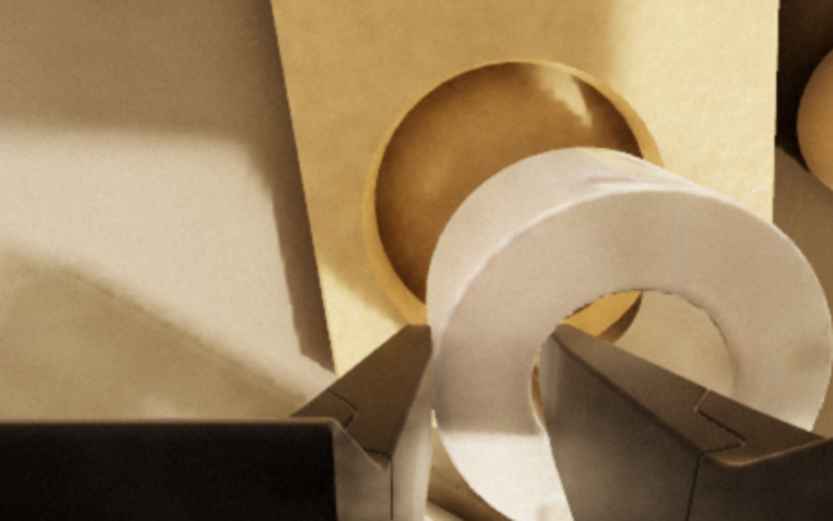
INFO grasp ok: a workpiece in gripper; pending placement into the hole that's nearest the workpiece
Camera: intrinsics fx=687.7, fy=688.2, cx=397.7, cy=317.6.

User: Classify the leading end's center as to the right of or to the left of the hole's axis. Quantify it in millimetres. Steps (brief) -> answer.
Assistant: Leading end at x=570, y=294, hole at x=511, y=220
Gap along the axis ≈ 7.2 mm
Pushed straight in, it lands at x=566, y=285
Its miss has a component of 59.2 px to the right
Scale that way ≈ 4.71 px/mm
Offset = 59.2 / 4.71 = 12.6 mm
Answer: right, 12.6 mm
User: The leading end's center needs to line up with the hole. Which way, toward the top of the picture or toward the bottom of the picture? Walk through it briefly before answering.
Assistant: Leading end at x=570, y=294, hole at x=511, y=220
Gap along the axis ≈ 7.2 mm
Pushed straight in, it lands at x=566, y=285
Its miss has a component of 64.0 px toward the bottom of the picture
Scale that way ≈ 4.55 px/mm
Offset = 64.0 / 4.55 = 14.1 mm
Answer: up
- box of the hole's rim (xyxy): [362, 58, 669, 361]
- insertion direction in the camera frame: [0.11, -0.31, 0.94]
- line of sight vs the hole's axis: 11 deg
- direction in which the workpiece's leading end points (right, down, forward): [0.02, -0.36, 0.93]
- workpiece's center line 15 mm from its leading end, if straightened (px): x=580, y=317
